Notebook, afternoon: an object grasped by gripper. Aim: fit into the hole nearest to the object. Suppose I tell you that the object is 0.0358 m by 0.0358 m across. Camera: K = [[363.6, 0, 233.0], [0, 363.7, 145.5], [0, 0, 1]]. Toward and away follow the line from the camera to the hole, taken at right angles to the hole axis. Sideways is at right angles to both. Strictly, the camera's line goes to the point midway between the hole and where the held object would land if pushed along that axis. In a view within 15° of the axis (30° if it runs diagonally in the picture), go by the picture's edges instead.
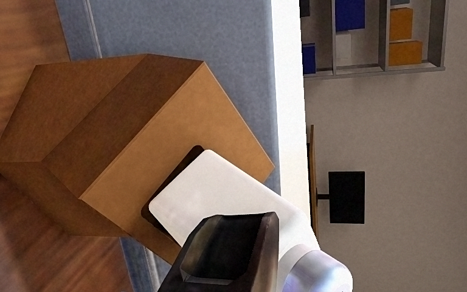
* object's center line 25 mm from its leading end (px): (230, 225)
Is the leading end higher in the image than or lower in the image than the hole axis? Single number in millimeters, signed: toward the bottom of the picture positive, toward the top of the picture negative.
-1
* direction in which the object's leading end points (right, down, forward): [-0.63, -0.30, 0.72]
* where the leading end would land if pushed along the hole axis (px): (193, 198)
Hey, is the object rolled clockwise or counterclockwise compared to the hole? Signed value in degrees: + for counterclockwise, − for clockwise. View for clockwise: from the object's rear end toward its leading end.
-6
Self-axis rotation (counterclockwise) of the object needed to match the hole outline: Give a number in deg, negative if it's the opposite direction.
6
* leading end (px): (195, 199)
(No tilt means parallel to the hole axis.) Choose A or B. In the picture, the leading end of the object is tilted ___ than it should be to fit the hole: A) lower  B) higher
B
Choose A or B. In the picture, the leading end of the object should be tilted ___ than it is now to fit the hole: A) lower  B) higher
A
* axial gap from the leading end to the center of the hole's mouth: 1 mm
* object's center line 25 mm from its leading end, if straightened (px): (231, 221)
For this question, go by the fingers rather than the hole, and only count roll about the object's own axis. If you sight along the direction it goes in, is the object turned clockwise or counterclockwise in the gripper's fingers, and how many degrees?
Clockwise, 4 degrees
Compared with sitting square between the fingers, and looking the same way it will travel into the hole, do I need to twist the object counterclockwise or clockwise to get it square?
counterclockwise
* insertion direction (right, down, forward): [-0.65, -0.25, 0.72]
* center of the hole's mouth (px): (193, 200)
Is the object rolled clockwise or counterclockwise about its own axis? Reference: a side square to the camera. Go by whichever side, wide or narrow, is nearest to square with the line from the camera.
clockwise
